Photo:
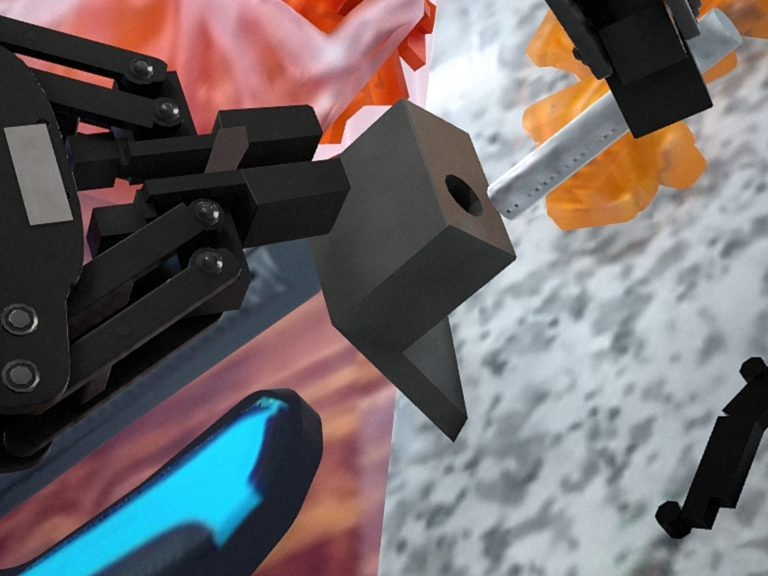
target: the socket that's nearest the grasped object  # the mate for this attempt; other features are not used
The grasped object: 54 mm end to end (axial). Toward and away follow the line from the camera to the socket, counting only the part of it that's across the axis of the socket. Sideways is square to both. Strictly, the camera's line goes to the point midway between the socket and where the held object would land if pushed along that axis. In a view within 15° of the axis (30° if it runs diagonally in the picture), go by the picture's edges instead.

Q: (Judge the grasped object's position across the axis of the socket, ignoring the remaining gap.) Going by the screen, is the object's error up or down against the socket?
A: The error is down on the screen.
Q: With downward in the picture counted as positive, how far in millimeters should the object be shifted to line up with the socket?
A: -5.8 mm
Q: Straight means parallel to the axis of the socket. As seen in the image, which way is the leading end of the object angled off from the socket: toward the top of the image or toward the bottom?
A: top
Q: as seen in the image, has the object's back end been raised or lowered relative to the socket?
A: it's been lowered.
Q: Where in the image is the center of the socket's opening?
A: [464, 195]
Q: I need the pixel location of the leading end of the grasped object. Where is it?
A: [501, 203]
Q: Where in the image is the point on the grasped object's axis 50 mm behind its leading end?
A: [708, 41]
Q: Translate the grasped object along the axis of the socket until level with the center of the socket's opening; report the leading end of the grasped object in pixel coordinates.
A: [482, 219]
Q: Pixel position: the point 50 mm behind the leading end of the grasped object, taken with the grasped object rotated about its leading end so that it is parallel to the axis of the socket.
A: [702, 34]
